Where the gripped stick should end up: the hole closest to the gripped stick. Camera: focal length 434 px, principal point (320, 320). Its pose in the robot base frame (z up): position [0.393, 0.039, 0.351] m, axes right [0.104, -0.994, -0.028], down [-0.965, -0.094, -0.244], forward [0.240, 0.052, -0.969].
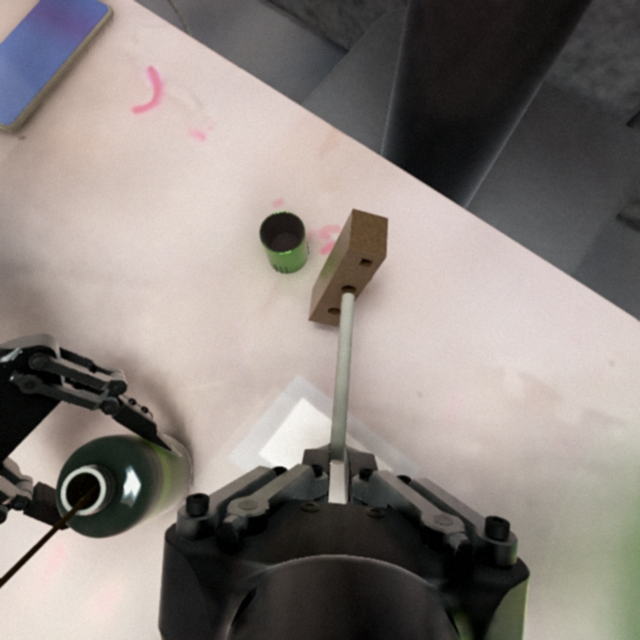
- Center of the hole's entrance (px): (348, 289)
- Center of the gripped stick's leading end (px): (348, 296)
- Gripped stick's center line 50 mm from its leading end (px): (343, 366)
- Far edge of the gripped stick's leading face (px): (348, 300)
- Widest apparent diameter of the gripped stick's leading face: 13 px
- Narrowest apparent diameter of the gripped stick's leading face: 7 px
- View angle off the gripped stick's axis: 54°
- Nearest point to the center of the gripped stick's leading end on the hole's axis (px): (347, 298)
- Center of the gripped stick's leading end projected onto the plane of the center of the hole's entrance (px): (349, 287)
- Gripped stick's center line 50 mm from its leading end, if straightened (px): (341, 369)

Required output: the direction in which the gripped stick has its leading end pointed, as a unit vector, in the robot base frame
[0.94, 0.01, -0.33]

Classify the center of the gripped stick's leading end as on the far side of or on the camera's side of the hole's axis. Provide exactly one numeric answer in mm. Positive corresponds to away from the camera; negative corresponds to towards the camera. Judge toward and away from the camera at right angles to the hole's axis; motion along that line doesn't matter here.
-2.9

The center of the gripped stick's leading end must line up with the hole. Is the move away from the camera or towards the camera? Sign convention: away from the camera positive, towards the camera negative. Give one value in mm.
2.9

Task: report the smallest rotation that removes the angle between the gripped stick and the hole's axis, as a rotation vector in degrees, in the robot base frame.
[0, -5, -1]

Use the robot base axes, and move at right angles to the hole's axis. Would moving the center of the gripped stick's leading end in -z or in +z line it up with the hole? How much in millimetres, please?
-z, 2.8 mm

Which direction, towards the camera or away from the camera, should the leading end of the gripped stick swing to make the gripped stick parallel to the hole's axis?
Towards

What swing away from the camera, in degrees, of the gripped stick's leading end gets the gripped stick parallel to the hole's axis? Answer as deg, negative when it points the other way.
-5
